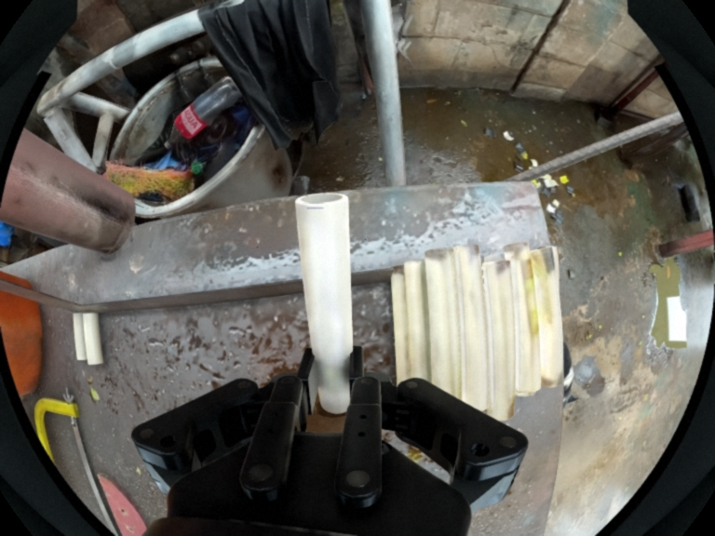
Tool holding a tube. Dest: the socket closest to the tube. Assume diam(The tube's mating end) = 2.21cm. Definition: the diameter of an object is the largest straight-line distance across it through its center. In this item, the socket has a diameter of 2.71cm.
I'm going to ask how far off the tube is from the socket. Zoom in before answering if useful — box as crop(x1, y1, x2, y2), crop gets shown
crop(240, 230, 430, 420)
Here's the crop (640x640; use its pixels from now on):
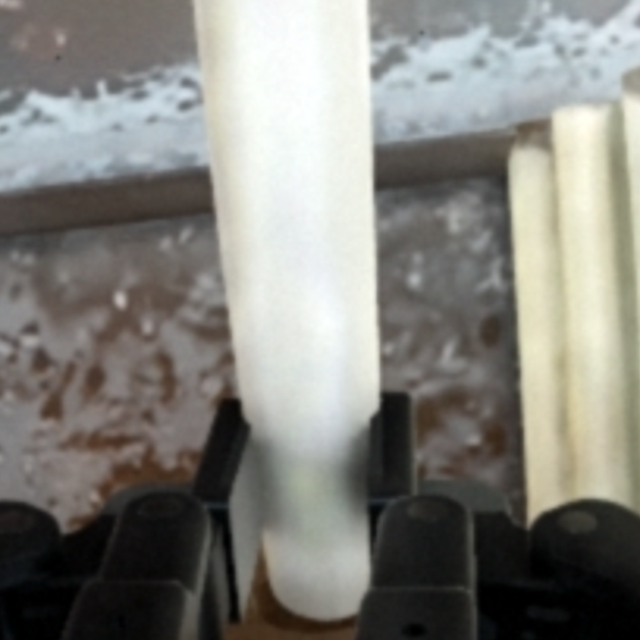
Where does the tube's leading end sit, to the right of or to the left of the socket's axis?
right
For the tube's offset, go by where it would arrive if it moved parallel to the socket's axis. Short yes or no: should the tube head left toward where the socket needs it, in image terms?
Yes
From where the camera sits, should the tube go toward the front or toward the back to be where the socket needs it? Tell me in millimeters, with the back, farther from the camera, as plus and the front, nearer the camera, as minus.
+5.4 mm
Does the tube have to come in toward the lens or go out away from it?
out
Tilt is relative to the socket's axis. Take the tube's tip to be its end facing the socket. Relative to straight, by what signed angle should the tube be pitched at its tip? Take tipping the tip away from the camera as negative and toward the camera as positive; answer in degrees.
+21.8°
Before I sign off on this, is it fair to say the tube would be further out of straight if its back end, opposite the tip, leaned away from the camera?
No
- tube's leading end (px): (327, 575)
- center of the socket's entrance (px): (320, 596)
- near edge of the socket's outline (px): (323, 632)
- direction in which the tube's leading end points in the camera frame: [0.02, 0.90, 0.43]
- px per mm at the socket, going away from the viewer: 2.5
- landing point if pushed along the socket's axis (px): (331, 609)
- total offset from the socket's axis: 5.7 mm
